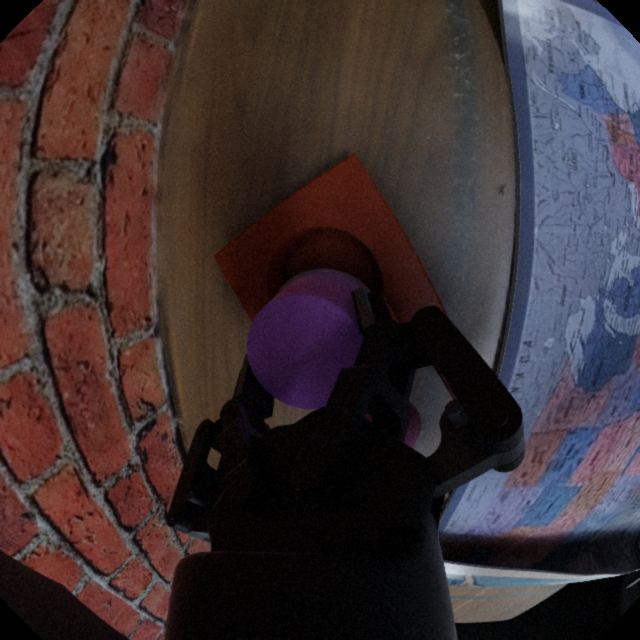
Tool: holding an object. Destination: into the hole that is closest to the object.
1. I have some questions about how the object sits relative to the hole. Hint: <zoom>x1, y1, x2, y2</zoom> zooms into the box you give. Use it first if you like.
<zoom>170, 170, 450, 450</zoom>
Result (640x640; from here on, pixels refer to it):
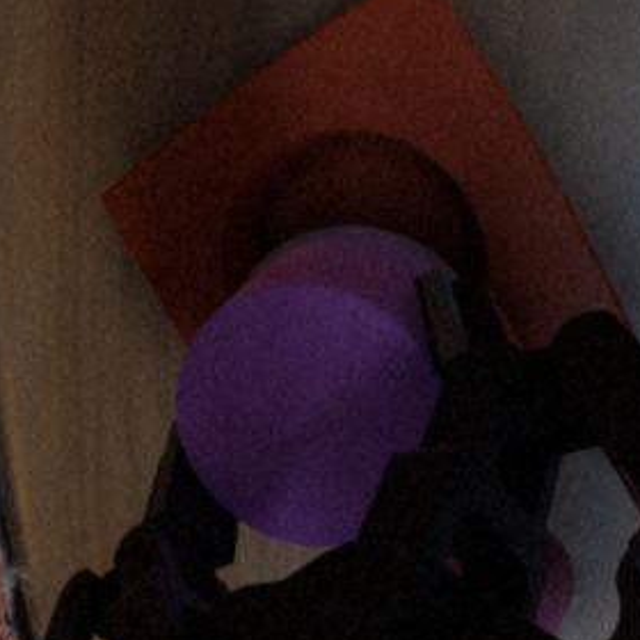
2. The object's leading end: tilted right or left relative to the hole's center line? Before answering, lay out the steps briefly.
Leading end at (353, 359)
50 mm back along its center line: (306, 421)
If it were straight, that would be at (290, 435)
The difference has a component of 16.2 px right
At about 4.42 px/mm, that's 16.2 / 4.42 = 3.7 mm
Its rear end leans asin(3.7 / 50) = 4° that way, so its leading end points left
Answer: Left
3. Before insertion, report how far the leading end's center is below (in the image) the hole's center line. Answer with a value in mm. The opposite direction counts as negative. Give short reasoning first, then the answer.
Leading end at (353, 359), hole at (347, 269)
Gap along the axis ≈ 5.3 mm
Pushed straight in, it lands at (358, 353)
Its miss has a component of 83.0 px down in the image
Scale that way ≈ 3.38 px/mm
Offset = 83.0 / 3.38 = 24.6 mm
Answer: 24.6
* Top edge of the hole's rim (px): (347, 129)
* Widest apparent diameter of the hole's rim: 276 px
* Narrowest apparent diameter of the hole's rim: 258 px
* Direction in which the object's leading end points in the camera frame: [0.21, -0.24, 0.95]
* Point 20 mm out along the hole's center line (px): (325, 286)
